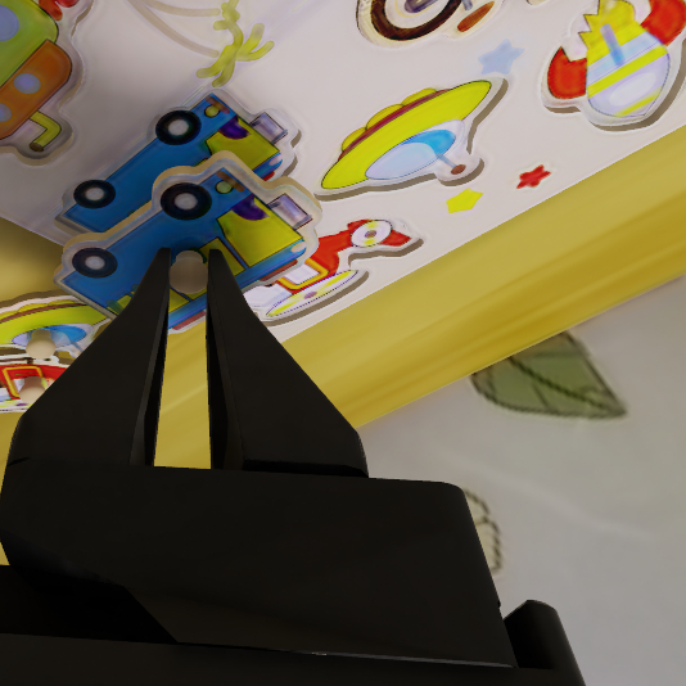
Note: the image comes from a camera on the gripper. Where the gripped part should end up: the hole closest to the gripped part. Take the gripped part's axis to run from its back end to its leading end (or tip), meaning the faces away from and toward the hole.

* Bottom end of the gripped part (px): (187, 248)
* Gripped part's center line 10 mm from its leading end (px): (187, 274)
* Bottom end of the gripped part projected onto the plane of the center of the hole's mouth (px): (176, 192)
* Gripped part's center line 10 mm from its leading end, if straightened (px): (193, 275)
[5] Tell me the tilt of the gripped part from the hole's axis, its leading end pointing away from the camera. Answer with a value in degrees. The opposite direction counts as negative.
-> 6.4
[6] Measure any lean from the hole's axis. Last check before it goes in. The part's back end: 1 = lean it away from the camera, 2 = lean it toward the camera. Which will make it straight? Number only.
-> 1
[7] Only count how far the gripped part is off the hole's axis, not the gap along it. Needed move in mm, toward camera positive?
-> 2.7 mm
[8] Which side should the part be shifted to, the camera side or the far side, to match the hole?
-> The camera side, 2.7 mm.
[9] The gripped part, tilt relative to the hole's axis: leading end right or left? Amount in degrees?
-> 8.7 degrees right
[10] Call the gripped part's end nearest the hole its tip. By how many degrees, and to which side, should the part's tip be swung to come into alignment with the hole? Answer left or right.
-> 8.7 degrees, left
